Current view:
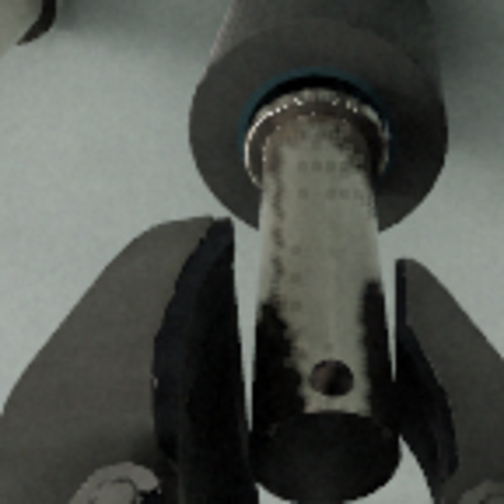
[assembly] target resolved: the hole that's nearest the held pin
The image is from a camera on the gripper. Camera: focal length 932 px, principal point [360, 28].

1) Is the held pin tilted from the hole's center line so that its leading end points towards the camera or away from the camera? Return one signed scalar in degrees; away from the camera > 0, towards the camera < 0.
-7
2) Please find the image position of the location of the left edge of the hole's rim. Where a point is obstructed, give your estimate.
[246, 130]
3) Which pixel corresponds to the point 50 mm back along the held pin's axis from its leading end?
[322, 366]
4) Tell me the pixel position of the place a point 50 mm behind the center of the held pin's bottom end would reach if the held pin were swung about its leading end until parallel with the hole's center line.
[292, 333]
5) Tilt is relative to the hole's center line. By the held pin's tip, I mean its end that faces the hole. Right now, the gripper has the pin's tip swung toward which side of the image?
Left
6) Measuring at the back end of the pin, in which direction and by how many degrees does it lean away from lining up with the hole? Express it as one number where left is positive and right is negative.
-5°
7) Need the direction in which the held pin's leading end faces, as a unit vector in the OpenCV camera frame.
[-0.06, -0.51, 0.86]
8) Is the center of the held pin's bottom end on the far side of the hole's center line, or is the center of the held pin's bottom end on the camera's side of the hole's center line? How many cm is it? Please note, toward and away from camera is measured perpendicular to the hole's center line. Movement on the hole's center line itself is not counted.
Camera's side, 0.18 cm
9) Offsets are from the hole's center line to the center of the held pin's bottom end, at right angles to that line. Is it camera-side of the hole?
Yes.
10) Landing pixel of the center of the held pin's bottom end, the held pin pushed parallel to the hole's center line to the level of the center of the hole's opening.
[317, 131]
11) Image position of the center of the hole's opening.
[317, 139]
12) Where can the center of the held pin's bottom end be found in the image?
[316, 146]
